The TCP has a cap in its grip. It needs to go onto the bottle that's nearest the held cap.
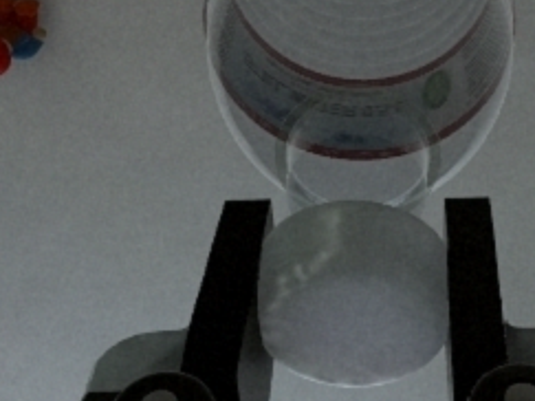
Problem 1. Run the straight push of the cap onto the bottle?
No. Tilt the cap's back end 7° toward the camera, pivoting on its leading end. Shift the cap 3 mm toward the camera. Then guide it straight on.
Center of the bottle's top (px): (356, 194)
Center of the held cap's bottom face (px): (354, 268)
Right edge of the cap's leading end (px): (451, 272)
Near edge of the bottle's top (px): (358, 133)
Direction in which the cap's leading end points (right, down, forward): [0.00, -0.64, 0.77]
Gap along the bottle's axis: 15 mm
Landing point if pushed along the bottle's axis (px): (357, 207)
